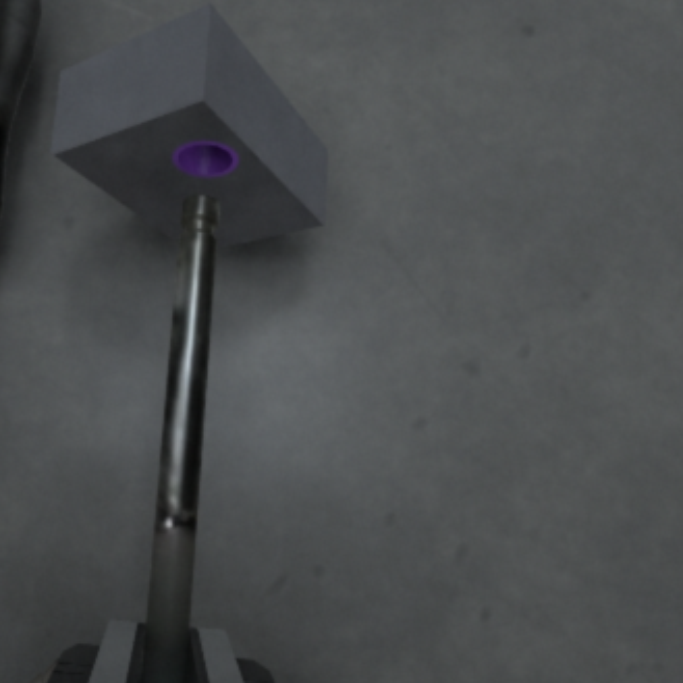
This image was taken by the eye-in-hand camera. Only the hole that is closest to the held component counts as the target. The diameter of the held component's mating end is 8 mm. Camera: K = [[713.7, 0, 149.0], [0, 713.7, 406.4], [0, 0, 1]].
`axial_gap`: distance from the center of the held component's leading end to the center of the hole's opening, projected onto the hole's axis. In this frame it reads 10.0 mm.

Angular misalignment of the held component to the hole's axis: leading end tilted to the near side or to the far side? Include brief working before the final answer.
If it were straight, the held component would be seen about 62° from end-on
It's seen about 59° from end-on
Its rear end leans 62 - 59 = 3° to the near side, so its leading end points to the far side
Answer: Far side

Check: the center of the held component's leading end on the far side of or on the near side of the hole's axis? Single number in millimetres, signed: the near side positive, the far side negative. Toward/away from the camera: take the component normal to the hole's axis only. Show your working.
Leading end at (200, 203), hole at (205, 159)
Gap along the axis ≈ 10.0 mm
Pushed straight in, it lands at (204, 161)
Its miss has a component of 1.2 px to the far side
Scale that way ≈ 2.55 px/mm
Offset = 1.2 / 2.55 = 0.5 mm
Answer: -0.5

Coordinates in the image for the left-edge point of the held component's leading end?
(182, 202)

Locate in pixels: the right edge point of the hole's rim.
(232, 161)

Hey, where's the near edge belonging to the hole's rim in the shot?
(206, 144)

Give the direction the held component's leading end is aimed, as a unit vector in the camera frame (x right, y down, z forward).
[0.09, -0.96, 0.26]

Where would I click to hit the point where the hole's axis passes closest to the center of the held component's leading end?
(202, 202)

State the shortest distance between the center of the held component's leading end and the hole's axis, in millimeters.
0.5 mm
